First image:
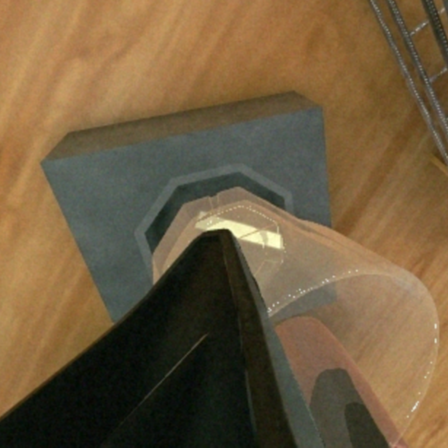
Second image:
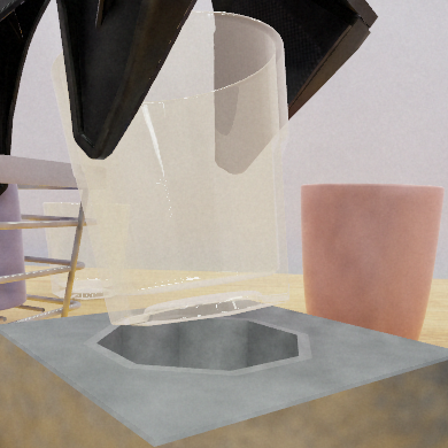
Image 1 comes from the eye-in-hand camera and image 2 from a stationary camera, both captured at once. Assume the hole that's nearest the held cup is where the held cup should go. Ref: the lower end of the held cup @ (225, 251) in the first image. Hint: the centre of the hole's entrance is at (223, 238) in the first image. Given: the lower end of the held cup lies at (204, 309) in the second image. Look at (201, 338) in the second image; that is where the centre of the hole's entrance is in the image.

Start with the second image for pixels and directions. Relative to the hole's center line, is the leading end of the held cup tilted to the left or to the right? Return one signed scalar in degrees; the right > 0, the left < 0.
10

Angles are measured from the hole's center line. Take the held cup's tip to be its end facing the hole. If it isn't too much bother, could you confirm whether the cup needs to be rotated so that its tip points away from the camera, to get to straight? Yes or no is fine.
Yes

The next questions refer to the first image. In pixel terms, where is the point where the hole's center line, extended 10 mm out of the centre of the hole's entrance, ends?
(225, 249)

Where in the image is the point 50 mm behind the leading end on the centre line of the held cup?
(267, 315)

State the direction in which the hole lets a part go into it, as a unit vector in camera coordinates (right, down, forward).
[-0.30, -0.37, 0.88]

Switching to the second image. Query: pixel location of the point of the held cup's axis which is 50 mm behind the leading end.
(184, 173)

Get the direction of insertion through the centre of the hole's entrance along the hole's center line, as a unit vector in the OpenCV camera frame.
[-0.03, 1.00, 0.08]

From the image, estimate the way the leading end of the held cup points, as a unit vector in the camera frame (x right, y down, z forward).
[0.14, 0.99, -0.02]

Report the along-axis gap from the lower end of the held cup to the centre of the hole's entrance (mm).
11 mm

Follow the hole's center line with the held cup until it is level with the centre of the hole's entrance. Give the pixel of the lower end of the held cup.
(203, 338)

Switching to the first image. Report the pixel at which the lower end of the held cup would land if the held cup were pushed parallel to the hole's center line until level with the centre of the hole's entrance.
(222, 239)

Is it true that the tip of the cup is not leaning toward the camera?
Yes

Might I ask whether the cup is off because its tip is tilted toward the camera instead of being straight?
No
